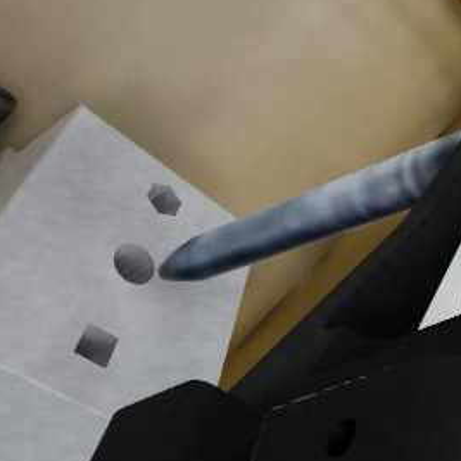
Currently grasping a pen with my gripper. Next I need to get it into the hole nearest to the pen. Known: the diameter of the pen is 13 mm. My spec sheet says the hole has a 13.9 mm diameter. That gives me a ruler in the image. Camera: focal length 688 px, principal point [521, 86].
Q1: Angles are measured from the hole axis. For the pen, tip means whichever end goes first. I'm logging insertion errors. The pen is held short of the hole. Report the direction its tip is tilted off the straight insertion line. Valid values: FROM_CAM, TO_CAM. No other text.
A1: FROM_CAM

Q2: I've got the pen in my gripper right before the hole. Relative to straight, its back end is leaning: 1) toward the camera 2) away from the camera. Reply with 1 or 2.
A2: 1

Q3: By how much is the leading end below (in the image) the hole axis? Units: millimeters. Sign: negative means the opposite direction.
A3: +7.4

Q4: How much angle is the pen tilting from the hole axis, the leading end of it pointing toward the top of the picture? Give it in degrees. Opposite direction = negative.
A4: +8

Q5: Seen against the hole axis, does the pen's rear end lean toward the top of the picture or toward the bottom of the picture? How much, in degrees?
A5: 8° down

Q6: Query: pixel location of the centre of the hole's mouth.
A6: [134, 263]

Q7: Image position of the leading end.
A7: [167, 270]

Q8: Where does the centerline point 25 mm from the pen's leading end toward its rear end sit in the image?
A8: [216, 252]

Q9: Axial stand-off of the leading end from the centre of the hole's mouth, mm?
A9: 9.0 mm

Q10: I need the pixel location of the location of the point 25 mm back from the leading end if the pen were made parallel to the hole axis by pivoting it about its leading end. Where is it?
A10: [226, 230]

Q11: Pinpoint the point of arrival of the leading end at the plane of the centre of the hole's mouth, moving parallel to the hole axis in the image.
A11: [147, 284]
